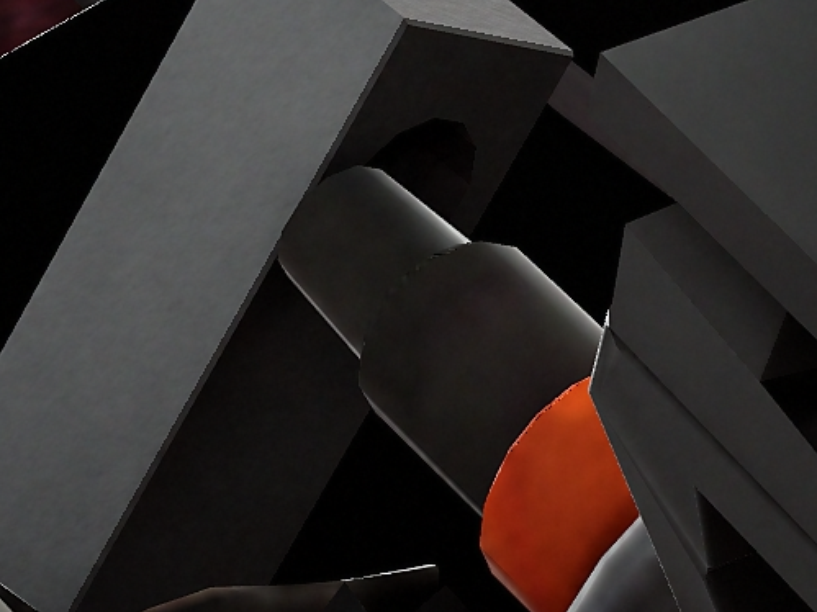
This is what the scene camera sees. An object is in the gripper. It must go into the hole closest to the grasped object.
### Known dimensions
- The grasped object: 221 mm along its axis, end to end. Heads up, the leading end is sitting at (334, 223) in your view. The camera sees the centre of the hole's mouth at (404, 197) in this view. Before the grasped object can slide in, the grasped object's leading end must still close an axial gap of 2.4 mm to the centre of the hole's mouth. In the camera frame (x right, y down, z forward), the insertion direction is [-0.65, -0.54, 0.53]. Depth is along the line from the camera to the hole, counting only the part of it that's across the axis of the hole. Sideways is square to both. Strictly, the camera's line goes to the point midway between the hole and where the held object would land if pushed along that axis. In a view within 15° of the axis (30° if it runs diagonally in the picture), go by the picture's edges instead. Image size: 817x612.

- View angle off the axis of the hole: 57 degrees
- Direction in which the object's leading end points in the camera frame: [-0.60, -0.57, 0.56]

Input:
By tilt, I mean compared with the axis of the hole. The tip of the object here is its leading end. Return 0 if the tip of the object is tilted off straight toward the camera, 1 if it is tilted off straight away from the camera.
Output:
1

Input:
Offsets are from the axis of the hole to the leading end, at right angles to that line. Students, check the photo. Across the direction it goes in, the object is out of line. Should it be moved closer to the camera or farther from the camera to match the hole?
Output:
Farther

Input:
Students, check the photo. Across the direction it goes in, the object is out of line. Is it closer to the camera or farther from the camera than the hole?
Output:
Closer
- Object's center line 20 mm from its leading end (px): (458, 341)
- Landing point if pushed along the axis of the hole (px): (319, 210)

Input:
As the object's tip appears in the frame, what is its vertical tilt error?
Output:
Tip tilted up

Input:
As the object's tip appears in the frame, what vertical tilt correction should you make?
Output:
Tip tilted down
